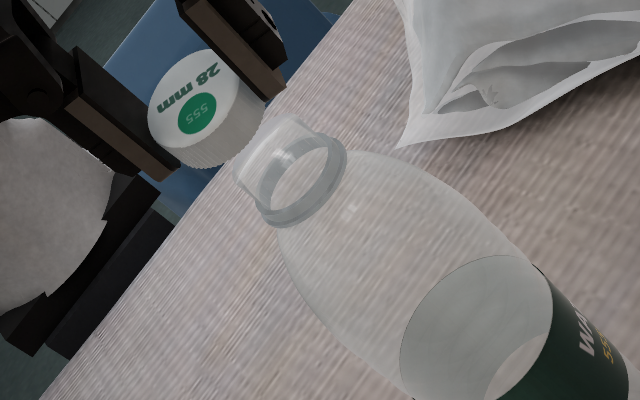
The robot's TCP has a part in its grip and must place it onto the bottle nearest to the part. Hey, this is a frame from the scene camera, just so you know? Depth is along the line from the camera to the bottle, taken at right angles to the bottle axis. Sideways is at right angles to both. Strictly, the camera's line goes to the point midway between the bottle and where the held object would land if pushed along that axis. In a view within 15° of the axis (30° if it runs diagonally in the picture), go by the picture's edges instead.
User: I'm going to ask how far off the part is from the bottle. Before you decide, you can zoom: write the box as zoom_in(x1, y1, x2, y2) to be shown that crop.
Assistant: zoom_in(180, 30, 390, 240)
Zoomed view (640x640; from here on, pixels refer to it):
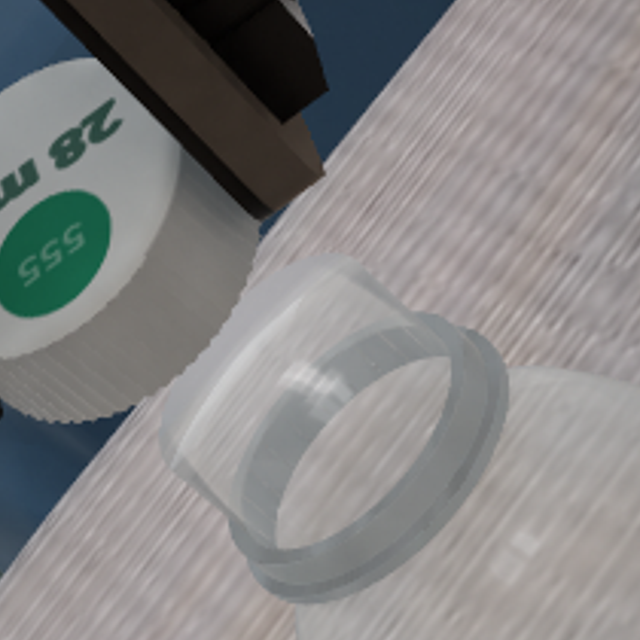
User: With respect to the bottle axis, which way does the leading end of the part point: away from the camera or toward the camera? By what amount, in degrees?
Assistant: 17 deg away
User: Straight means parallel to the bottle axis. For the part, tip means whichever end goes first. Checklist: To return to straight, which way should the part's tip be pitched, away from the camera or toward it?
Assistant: The tip should be pitched 17° toward the camera.
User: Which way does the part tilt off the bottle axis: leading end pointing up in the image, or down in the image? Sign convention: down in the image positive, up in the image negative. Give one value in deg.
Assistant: -1
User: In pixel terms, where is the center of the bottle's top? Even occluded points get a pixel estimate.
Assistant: x=262, y=364
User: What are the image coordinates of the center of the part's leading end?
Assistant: x=119, y=271
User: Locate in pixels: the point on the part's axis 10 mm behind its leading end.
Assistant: x=52, y=215
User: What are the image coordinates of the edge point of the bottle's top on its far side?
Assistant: x=215, y=322
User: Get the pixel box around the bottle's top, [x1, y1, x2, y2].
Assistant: [158, 253, 369, 478]
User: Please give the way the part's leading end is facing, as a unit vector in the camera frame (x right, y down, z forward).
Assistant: [0.50, 0.42, 0.75]
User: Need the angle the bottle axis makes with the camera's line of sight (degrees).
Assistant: 63
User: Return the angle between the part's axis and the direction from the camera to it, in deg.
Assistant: 49
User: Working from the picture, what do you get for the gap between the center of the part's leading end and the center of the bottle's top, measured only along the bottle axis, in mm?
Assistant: 17
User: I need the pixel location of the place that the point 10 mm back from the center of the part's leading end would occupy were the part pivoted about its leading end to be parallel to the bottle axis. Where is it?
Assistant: x=41, y=201
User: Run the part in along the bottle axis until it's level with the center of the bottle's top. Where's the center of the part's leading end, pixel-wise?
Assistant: x=245, y=384
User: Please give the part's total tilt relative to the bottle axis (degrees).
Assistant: 17
